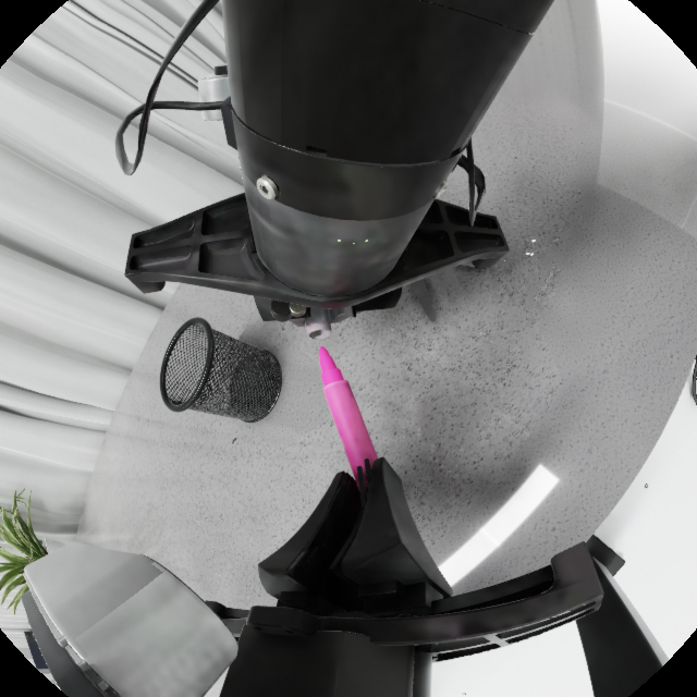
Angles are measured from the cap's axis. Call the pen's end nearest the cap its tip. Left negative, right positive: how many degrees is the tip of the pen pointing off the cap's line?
-11°
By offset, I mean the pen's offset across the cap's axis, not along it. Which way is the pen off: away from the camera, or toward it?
toward
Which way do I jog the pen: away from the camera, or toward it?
away
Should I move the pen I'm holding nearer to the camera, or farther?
I should move it farther.
